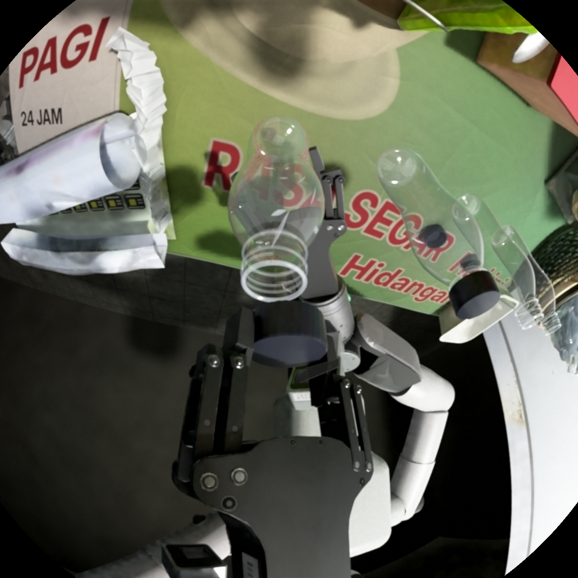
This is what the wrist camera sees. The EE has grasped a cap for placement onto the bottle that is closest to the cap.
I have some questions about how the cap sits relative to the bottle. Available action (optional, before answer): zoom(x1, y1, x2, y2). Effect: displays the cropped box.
zoom(190, 250, 340, 400)
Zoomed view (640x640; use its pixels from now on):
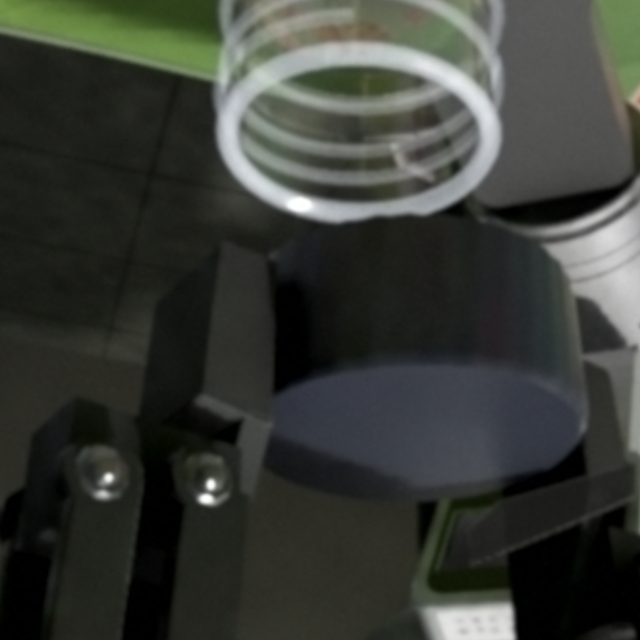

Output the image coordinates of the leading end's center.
(408, 309)

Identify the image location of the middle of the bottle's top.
(357, 149)

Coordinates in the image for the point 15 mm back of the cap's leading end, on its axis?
(411, 421)

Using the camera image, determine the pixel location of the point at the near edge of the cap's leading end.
(413, 212)

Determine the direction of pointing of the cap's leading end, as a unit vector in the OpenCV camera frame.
[-0.03, -0.78, 0.63]

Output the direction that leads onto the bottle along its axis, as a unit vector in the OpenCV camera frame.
[-0.01, -0.81, 0.59]

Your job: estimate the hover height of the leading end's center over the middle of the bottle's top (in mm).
13.0 mm

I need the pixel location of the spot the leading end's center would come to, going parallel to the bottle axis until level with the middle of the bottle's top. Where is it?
(408, 221)

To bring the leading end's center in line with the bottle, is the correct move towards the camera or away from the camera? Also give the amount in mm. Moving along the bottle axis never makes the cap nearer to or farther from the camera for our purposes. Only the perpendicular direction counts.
Towards, 15.2 mm

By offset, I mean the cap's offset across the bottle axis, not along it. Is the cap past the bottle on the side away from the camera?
Yes

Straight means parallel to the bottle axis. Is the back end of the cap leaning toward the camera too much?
Yes

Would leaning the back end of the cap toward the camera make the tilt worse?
Yes

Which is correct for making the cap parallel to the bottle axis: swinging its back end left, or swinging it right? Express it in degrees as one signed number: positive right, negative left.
-1

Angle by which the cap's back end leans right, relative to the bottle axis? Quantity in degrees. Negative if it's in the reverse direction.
1

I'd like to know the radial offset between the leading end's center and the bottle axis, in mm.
16.5 mm
